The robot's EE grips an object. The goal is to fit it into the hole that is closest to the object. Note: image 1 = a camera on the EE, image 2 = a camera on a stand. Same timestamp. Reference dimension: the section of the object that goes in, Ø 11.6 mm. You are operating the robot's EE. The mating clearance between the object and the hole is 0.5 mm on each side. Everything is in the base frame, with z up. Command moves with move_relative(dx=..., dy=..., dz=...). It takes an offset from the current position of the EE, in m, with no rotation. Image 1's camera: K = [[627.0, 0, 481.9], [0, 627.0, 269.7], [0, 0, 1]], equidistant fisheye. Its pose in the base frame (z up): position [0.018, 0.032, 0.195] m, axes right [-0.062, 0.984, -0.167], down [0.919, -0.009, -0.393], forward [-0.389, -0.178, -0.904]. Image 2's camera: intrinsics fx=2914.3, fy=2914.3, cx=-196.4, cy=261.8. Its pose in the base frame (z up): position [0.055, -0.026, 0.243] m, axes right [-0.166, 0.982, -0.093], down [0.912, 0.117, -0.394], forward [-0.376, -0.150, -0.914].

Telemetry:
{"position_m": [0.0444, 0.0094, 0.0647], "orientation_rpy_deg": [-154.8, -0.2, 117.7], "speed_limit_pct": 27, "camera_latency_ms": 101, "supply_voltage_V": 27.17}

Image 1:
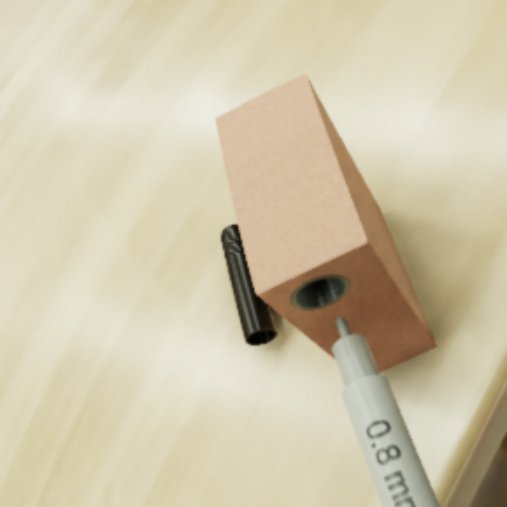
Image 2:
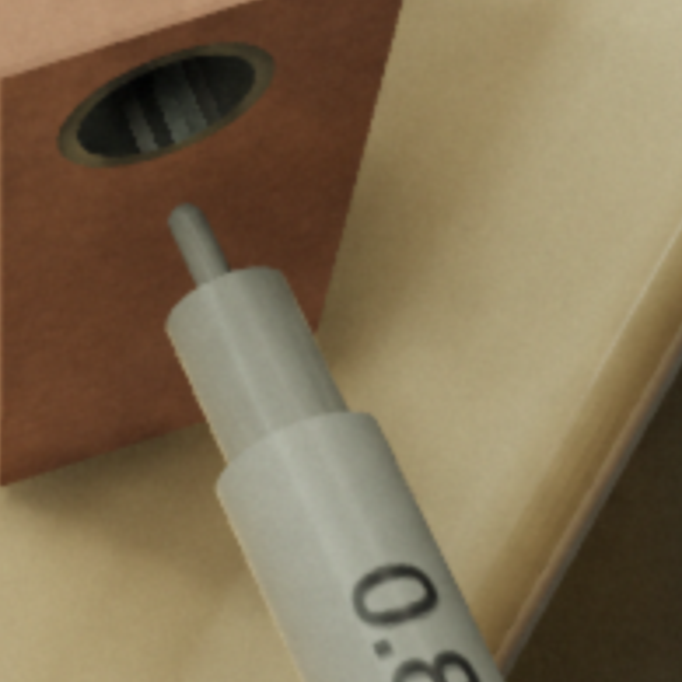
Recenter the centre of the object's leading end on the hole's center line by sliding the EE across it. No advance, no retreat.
move_relative(dx=0.0000, dy=-0.0001, dz=0.0097)
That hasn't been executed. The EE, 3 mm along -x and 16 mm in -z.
move_relative(dx=-0.0030, dy=0.0000, dz=-0.0160)
